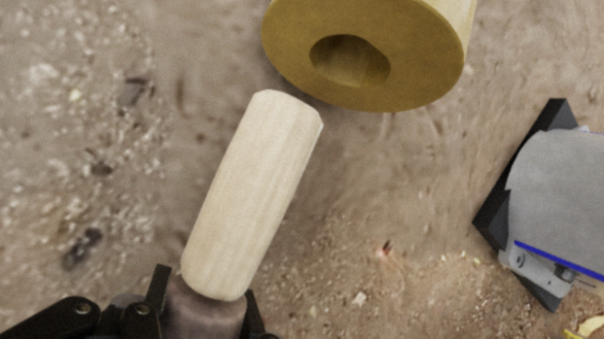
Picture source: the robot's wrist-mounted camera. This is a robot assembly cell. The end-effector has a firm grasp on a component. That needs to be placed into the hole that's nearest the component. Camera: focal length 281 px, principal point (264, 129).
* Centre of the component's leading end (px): (289, 101)
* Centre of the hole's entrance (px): (348, 63)
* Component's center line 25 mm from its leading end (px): (270, 148)
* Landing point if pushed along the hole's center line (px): (308, 55)
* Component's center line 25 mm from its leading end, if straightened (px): (270, 146)

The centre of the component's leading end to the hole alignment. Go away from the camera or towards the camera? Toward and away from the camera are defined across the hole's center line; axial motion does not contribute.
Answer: Towards

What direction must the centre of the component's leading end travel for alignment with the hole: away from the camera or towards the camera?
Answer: Towards

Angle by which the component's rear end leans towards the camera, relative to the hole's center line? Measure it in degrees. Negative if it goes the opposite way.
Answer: -14

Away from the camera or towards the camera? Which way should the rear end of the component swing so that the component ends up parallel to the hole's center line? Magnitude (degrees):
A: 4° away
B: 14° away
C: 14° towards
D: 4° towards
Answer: C
